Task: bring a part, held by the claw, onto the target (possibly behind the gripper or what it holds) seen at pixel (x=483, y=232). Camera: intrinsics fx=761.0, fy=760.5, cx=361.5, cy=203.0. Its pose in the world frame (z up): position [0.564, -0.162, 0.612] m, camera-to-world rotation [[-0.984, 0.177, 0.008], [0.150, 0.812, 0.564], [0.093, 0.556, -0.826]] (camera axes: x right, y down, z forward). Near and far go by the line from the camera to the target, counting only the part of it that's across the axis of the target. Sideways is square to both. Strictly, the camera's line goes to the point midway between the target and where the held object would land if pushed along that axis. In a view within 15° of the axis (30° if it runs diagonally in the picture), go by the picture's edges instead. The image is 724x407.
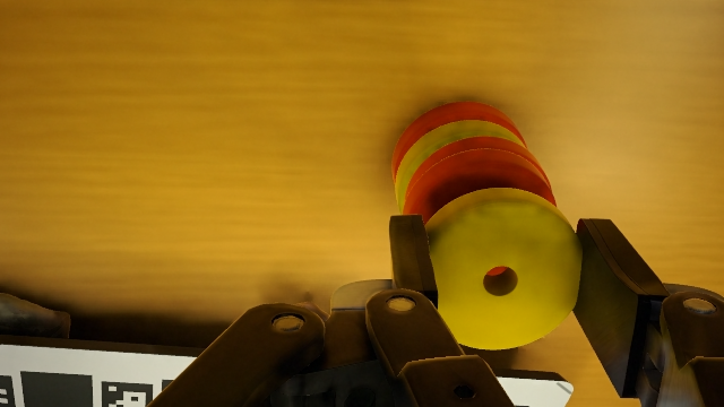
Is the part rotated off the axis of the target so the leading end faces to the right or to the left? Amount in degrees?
1 degree right
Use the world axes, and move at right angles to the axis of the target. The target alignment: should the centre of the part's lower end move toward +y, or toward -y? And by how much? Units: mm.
1.5 mm +y
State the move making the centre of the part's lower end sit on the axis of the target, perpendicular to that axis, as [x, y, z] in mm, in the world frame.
[-0.5, 1.5, 0.0]
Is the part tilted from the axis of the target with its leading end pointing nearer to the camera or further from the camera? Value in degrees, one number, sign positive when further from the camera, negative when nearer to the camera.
10
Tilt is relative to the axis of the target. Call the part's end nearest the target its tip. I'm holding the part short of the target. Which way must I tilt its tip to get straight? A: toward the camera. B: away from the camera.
A
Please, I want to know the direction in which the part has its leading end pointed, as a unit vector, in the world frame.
[-0.06, 0.17, -0.98]
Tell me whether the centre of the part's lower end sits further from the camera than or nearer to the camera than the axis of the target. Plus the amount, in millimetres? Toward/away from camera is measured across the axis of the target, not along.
1.5 mm nearer
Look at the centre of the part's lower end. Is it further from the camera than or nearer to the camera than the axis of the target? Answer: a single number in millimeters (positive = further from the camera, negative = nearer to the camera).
-1.5
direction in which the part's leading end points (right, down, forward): [-0.01, -0.42, 0.91]
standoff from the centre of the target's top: 13.0 mm
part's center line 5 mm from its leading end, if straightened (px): (498, 274)
